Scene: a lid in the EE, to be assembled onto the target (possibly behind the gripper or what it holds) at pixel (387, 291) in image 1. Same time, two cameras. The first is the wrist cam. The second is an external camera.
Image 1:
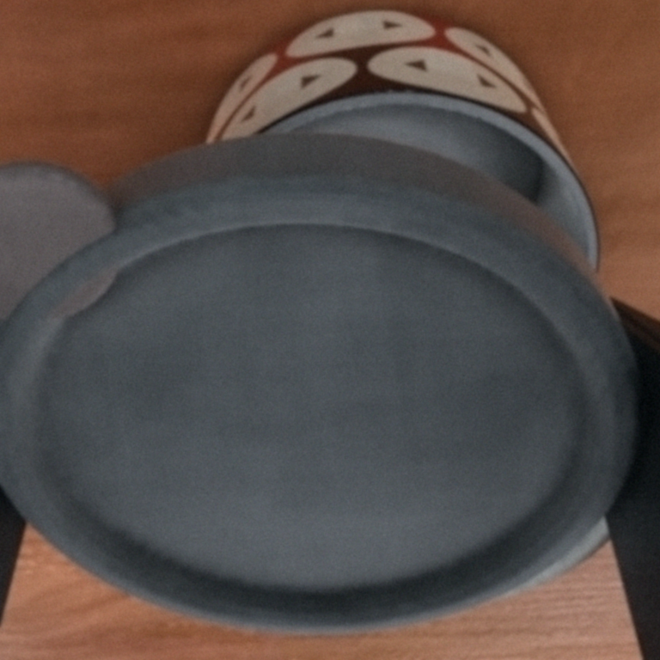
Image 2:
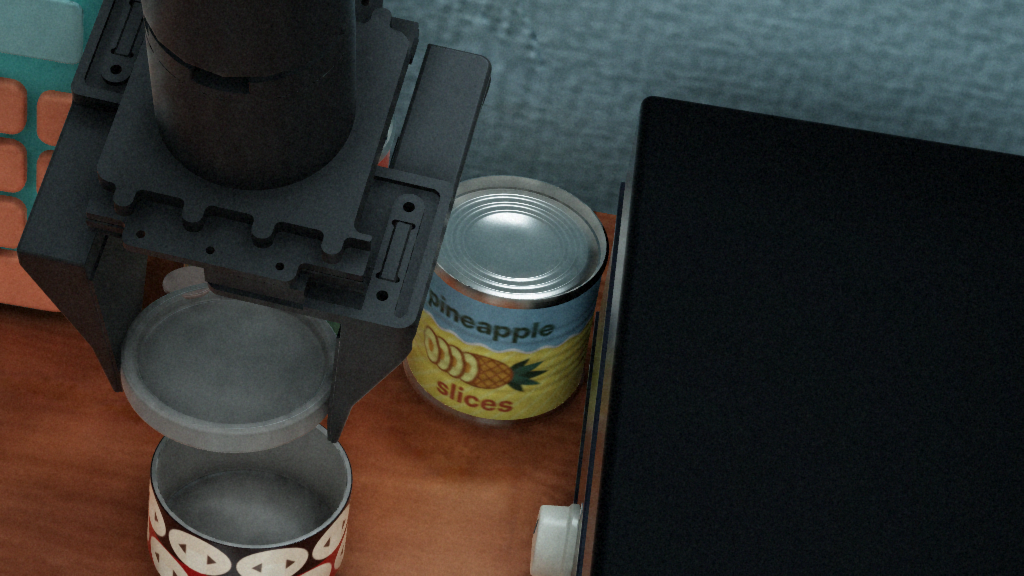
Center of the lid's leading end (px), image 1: (311, 406)
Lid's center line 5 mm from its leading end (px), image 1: (310, 440)
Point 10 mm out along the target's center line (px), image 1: (392, 334)
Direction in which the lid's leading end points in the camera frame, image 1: [0.01, -0.64, 0.77]
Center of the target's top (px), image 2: (252, 473)
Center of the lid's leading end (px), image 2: (231, 375)
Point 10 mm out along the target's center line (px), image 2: (253, 451)
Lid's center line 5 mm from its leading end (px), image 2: (231, 363)
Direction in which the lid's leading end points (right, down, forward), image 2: [-0.11, 0.74, 0.67]
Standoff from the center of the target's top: 31.7 mm
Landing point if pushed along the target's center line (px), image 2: (225, 447)
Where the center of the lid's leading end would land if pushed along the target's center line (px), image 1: (314, 247)

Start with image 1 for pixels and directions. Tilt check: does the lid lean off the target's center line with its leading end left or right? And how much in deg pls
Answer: Right, 1°

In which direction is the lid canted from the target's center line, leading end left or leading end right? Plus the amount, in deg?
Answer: Right, 1°

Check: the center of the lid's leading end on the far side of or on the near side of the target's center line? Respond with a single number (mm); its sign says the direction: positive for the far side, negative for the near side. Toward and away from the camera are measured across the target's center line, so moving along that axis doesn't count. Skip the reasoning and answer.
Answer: -8.5

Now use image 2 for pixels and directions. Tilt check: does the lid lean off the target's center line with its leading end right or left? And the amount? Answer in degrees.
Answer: Right, 1°
